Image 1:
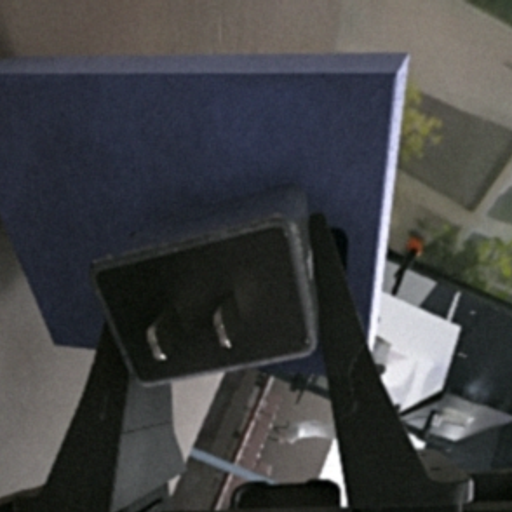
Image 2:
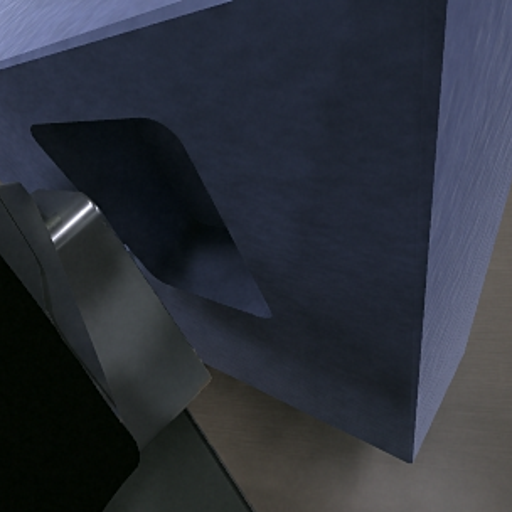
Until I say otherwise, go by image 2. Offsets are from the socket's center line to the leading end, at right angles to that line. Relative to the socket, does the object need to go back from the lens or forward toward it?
Forward toward the lens, 11.6 mm.

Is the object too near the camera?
No

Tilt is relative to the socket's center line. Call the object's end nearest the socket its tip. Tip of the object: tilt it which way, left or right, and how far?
14° to the left

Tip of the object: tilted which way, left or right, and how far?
14° to the right

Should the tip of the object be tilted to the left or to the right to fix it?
The tip should be tilted to the left.
